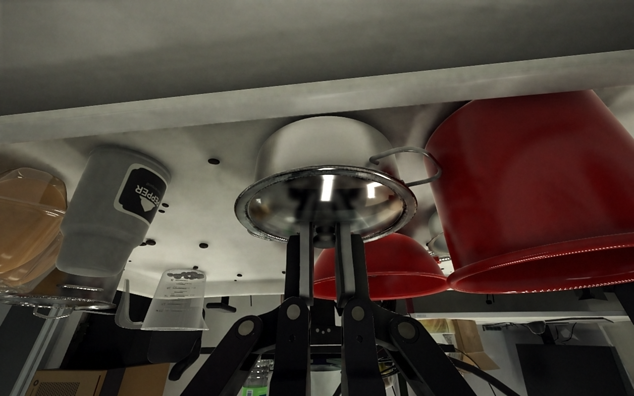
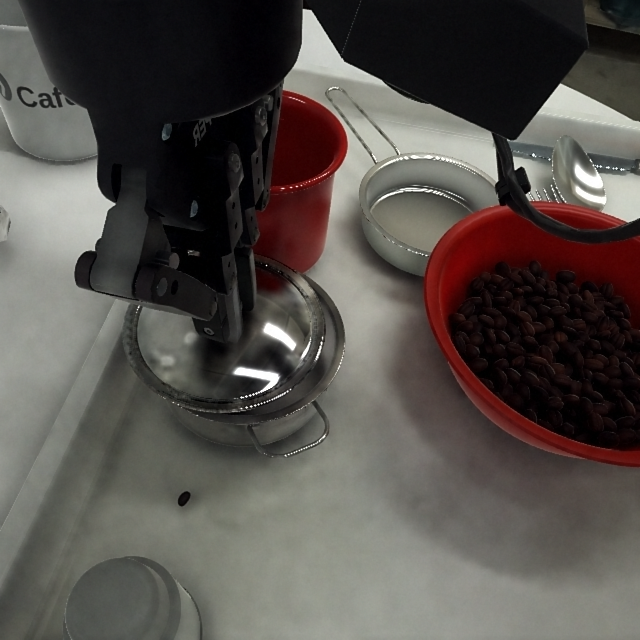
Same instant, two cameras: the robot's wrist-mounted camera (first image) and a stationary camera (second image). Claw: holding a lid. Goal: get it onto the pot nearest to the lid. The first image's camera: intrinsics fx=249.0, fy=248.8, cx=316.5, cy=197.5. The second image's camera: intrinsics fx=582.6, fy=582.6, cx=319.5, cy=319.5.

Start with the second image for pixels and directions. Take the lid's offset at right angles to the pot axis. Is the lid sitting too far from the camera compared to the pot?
Yes
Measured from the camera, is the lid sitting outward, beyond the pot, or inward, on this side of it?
Outward
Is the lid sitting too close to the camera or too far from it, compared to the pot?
Too far
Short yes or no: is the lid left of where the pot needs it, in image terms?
Yes
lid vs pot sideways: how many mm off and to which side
9 mm, left
